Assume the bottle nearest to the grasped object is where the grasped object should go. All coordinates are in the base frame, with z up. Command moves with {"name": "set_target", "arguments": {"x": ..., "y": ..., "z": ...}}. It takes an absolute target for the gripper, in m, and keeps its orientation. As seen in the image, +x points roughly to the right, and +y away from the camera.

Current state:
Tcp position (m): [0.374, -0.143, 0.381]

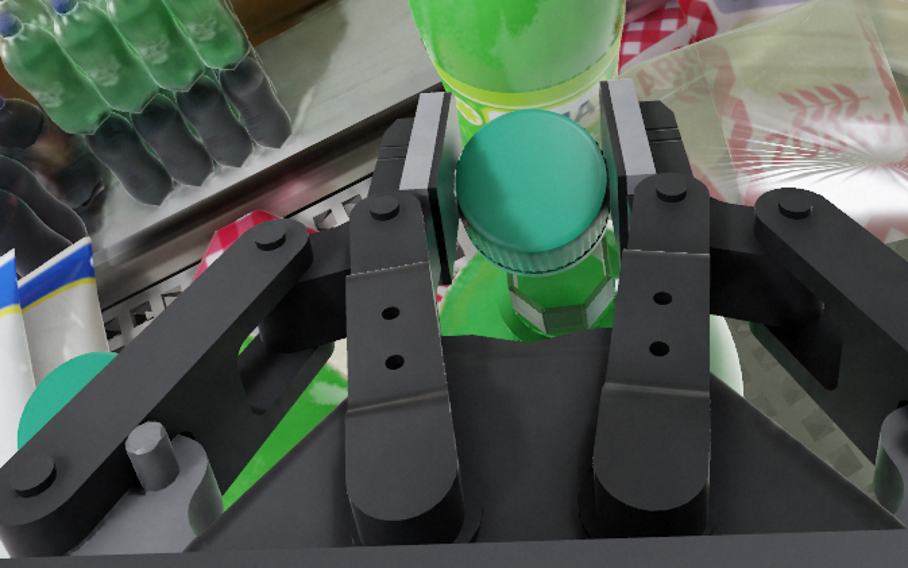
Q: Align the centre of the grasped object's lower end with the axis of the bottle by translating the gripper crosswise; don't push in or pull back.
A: {"name": "set_target", "arguments": {"x": 0.377, "y": -0.144, "z": 0.381}}
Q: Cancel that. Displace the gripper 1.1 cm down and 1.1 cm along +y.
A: {"name": "set_target", "arguments": {"x": 0.374, "y": -0.132, "z": 0.370}}
